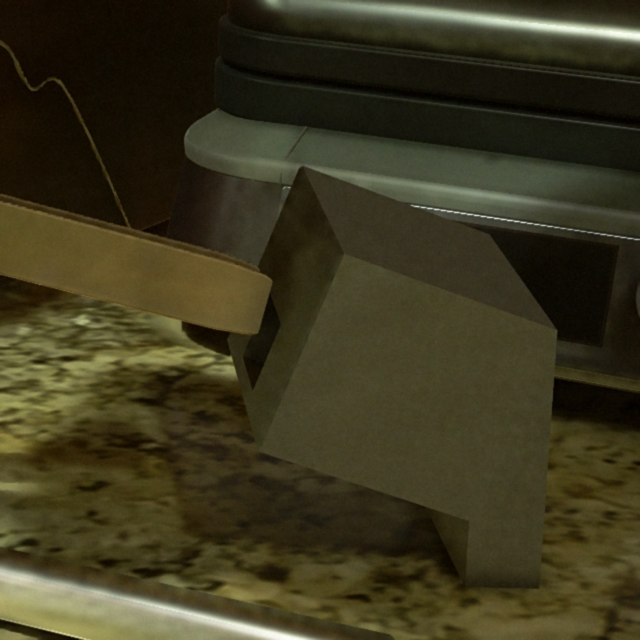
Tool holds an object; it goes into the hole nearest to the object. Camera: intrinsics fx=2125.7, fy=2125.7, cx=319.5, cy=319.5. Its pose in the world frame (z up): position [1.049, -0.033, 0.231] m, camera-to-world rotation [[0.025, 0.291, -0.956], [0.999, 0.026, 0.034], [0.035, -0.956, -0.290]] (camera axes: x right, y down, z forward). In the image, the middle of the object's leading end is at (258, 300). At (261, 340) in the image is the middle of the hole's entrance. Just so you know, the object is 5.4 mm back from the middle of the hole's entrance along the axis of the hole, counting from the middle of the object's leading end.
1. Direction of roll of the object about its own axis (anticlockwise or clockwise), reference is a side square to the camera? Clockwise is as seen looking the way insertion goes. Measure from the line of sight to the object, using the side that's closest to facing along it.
Clockwise

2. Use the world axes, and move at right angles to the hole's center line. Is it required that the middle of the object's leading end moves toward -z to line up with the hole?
Yes

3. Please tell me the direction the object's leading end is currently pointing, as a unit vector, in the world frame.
[-0.11, 0.96, -0.26]

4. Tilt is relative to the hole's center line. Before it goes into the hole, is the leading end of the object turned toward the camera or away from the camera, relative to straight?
toward

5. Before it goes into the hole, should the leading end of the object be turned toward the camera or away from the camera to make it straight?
away

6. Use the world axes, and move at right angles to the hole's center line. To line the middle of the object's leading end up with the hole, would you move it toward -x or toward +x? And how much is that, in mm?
1.7 mm -x

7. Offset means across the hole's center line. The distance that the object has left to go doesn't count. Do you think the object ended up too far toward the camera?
Yes

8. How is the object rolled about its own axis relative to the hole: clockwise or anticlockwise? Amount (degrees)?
11° anticlockwise

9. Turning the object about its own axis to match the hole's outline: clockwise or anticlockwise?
Clockwise

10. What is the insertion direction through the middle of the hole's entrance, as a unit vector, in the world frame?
[-0.12, 0.93, -0.35]

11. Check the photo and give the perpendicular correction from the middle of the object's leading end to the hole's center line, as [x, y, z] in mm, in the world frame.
[-1.7, -4.0, -10.2]

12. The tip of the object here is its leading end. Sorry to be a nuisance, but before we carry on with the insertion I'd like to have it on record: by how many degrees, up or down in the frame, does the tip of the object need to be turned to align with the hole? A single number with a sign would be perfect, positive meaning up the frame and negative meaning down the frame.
-4°

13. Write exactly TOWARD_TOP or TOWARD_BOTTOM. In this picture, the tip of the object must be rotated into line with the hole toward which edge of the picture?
TOWARD_BOTTOM

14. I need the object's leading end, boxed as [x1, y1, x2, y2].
[244, 266, 273, 336]

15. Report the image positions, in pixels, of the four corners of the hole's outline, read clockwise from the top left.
(269, 292), (281, 324), (252, 391), (242, 356)

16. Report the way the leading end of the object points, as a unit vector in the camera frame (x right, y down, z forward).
[0.95, 0.25, 0.21]

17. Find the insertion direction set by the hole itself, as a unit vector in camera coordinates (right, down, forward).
[0.91, 0.32, 0.25]

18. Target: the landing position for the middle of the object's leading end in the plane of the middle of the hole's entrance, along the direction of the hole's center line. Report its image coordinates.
(277, 307)

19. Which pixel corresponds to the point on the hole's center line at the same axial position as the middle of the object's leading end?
(242, 334)
